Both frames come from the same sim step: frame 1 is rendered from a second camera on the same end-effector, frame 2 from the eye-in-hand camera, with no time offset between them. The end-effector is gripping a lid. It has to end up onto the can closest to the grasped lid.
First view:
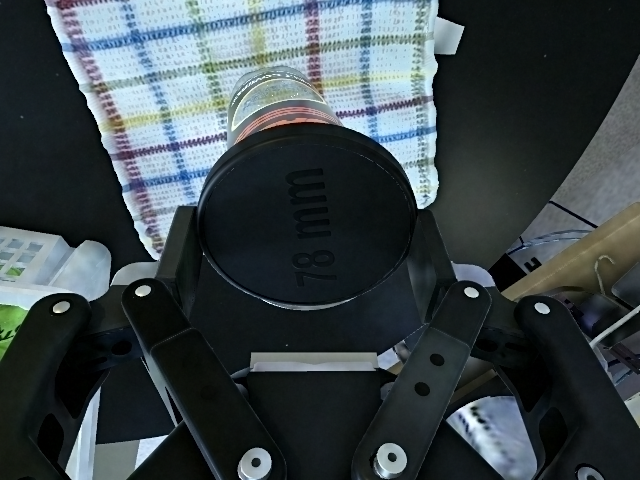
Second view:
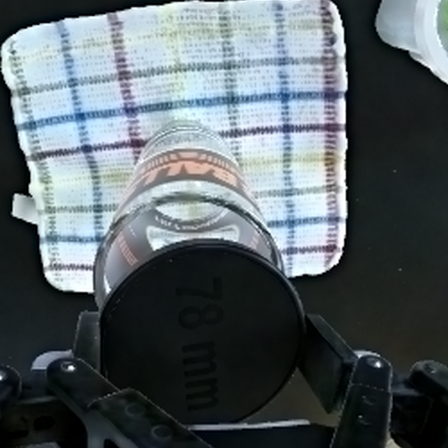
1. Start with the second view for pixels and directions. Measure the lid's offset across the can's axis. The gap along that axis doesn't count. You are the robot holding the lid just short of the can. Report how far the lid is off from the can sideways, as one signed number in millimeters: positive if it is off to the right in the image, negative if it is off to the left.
+4 mm

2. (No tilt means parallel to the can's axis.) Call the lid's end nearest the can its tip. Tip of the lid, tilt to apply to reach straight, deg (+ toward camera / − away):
9°

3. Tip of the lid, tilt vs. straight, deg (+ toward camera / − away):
-9°

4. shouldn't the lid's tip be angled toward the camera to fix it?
yes

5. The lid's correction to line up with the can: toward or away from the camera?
Toward

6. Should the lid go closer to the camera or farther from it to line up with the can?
Closer

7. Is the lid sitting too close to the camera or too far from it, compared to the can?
Too far

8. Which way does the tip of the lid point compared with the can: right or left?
Left
